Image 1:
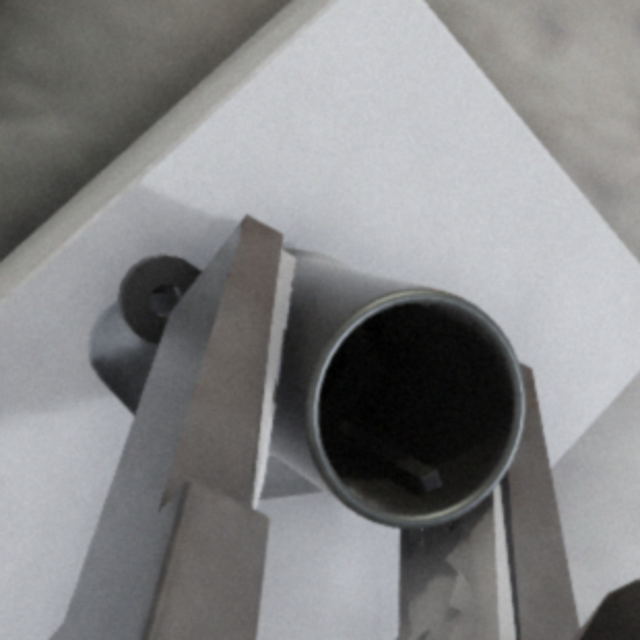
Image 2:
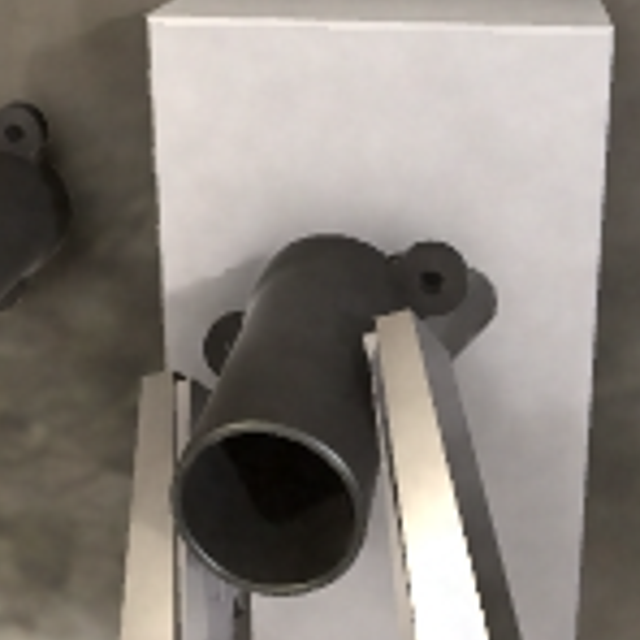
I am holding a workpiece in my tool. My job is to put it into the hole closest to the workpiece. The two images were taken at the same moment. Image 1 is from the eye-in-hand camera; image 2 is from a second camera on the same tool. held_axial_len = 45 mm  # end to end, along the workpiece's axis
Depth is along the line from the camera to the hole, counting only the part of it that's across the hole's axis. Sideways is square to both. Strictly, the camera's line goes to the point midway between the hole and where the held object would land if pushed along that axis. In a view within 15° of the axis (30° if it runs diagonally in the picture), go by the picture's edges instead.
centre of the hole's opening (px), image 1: [264, 391]
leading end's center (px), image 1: [279, 345]
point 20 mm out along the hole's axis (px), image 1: [314, 421]
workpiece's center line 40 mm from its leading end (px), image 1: [400, 399]
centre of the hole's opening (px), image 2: [354, 339]
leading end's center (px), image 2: [334, 308]
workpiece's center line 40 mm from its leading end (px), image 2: [275, 483]
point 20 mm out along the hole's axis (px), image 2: [332, 417]
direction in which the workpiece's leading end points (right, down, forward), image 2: [0.17, -0.25, 0.95]
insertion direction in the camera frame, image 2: [0.16, -0.25, 0.95]
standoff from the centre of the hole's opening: 0 mm
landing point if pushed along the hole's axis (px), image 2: [334, 307]
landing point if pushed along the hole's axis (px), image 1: [278, 345]

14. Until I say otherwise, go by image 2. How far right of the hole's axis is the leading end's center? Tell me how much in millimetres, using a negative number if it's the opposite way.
-4

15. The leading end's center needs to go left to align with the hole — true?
no

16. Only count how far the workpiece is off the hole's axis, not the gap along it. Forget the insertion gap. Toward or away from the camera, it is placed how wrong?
Too much toward the camera

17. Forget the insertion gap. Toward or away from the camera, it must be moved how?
Away from the camera
